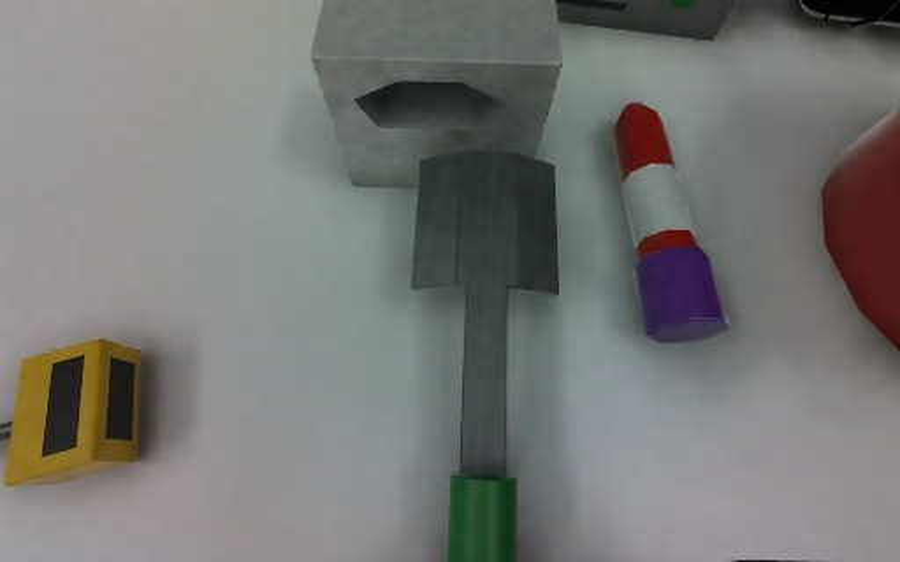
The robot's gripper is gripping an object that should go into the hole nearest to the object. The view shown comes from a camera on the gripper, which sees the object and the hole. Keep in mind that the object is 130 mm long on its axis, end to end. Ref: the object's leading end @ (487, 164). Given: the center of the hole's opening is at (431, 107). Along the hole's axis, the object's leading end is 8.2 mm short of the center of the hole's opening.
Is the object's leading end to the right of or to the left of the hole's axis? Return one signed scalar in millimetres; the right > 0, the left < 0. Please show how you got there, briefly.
Leading end at (487, 164), hole at (431, 107)
Gap along the axis ≈ 8.2 mm
Pushed straight in, it lands at (486, 142)
Its miss has a component of 56.4 px to the right
Scale that way ≈ 3.59 px/mm
Offset = 56.4 / 3.59 = 15.7 mm
So: 15.7

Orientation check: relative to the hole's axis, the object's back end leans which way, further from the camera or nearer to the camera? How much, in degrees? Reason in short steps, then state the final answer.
If it were straight, the object would be seen about 50° from end-on
It's seen about 57° from end-on
Its back end leans 57 - 50 = 7° further from the camera, so its leading end points nearer to the camera
So: further, 7°

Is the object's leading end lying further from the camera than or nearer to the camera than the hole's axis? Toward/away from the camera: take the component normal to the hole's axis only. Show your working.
Leading end at (487, 164), hole at (431, 107)
Gap along the axis ≈ 8.2 mm
Pushed straight in, it lands at (486, 142)
Its miss has a component of 34.4 px further from the camera
Scale that way ≈ 2.68 px/mm
Offset = 34.4 / 2.68 = 12.8 mm
So: further

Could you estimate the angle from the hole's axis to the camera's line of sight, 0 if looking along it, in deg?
43°

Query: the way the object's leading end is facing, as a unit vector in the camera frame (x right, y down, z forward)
[0.04, -0.95, 0.30]

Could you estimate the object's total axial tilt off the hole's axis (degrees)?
7°
